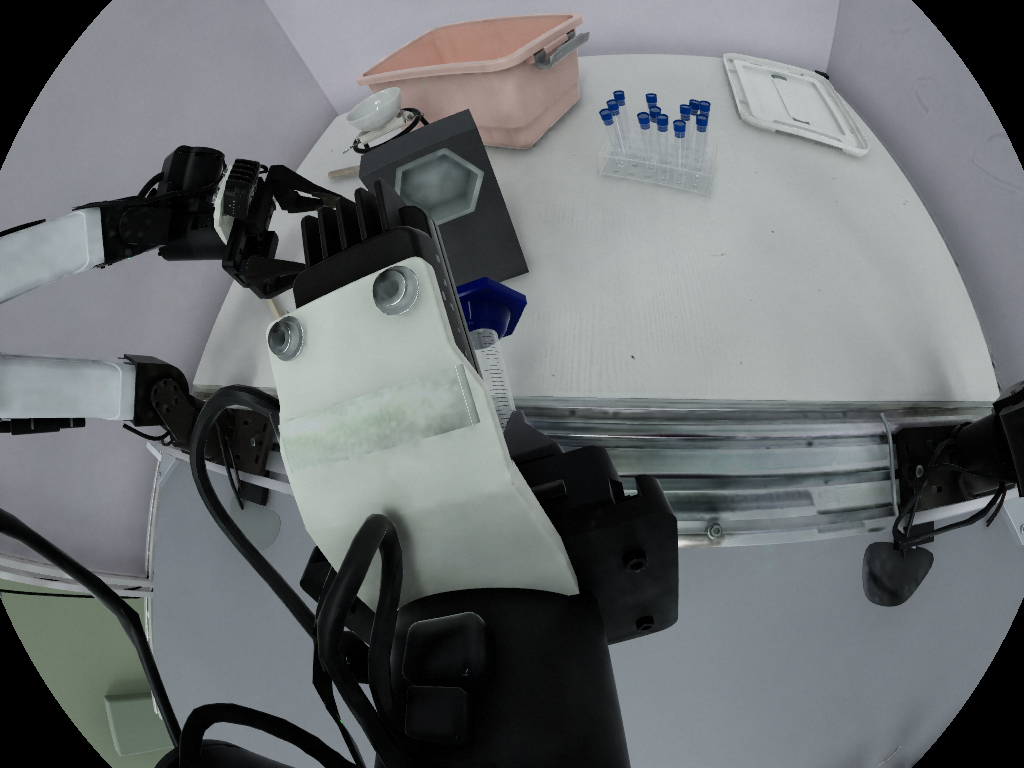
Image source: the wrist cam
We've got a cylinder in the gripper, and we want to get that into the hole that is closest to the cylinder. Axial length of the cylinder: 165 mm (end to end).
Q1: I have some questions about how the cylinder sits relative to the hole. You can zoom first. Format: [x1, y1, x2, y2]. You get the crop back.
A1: [270, 40, 700, 470]
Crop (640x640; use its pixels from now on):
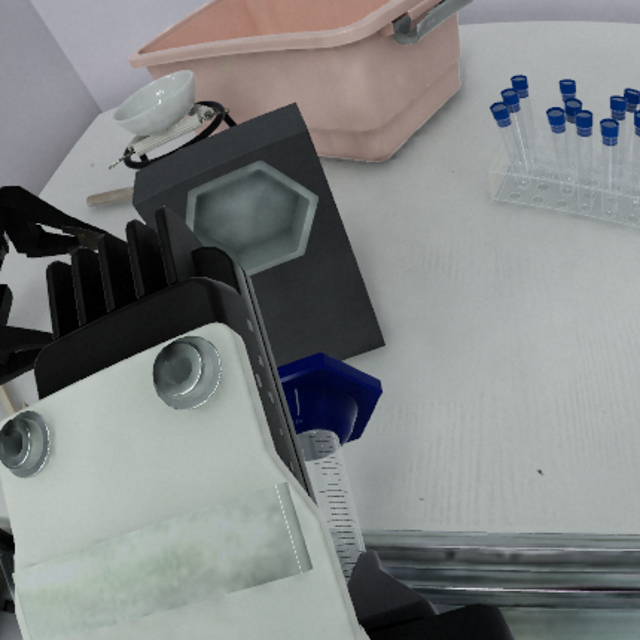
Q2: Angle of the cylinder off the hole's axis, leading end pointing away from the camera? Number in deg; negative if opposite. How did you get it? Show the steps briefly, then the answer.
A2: If it were straight, the cylinder would be seen about 53° from end-on
It's seen about 54° from end-on
Its rear end leans 54 - 53 = 1° away from the camera, so its leading end points toward the camera
So: -1
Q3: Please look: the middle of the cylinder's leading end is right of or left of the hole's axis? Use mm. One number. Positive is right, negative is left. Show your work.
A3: Leading end at (303, 406), hole at (249, 223)
Gap along the axis ≈ 118.3 mm
Pushed straight in, it lands at (263, 225)
Its miss has a component of 12.8 px right
Scale that way ≈ 2.02 px/mm
Offset = 12.8 / 2.02 = 6.3 mm
So: 6.3
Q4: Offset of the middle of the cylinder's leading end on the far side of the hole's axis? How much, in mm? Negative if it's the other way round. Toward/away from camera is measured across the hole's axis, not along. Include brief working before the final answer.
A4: Leading end at (303, 406), hole at (249, 223)
Gap along the axis ≈ 118.3 mm
Pushed straight in, it lands at (263, 225)
Its miss has a component of 4.5 px away from the camera
Scale that way ≈ 1.59 px/mm
Offset = 4.5 / 1.59 = 2.8 mm
So: 2.8
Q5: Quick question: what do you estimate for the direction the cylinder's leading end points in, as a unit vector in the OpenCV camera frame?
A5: [-0.22, -0.89, 0.40]
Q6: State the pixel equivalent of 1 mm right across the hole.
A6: 2.0
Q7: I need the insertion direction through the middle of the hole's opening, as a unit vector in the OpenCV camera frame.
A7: [-0.23, -0.88, 0.42]
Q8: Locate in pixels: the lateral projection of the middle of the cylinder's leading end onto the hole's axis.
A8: (285, 405)
